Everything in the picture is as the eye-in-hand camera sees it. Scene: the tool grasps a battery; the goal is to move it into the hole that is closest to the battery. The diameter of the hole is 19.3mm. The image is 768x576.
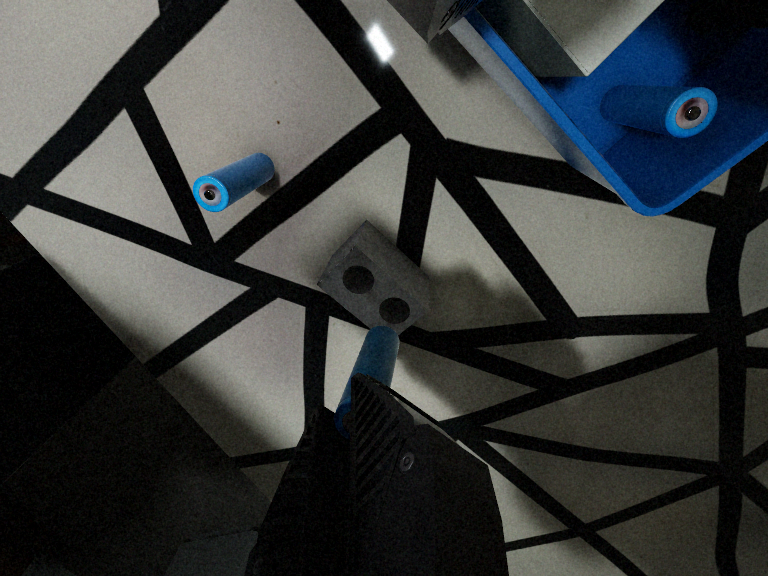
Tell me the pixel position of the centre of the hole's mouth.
[394, 310]

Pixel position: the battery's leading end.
[382, 340]

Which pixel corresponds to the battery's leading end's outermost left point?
[365, 337]

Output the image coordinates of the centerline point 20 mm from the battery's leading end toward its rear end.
[376, 359]

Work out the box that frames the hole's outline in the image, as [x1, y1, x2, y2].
[379, 297, 410, 323]

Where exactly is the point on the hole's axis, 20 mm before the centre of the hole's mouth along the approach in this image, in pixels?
[391, 329]

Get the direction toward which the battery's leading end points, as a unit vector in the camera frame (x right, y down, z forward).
[0.13, -0.33, 0.94]

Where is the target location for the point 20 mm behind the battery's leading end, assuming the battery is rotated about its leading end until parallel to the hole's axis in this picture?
[378, 365]

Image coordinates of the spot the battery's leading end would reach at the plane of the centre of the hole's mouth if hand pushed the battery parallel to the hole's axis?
[388, 305]

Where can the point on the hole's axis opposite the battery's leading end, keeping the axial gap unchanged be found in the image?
[389, 346]

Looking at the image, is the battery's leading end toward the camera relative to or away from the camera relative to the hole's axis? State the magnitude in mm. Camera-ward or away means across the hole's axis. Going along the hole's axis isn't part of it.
toward, 3.3 mm

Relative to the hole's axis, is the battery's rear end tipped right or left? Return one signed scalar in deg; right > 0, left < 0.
-3

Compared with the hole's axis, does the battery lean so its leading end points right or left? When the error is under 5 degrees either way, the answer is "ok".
ok

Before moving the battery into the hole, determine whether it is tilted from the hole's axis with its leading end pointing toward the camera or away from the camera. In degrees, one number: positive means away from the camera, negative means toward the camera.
+9

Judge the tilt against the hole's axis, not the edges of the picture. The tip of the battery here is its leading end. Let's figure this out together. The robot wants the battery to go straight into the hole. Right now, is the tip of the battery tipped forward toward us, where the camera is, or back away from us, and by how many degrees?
Back away from us, 9 degrees.

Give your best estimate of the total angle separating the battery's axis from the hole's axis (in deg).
10 degrees
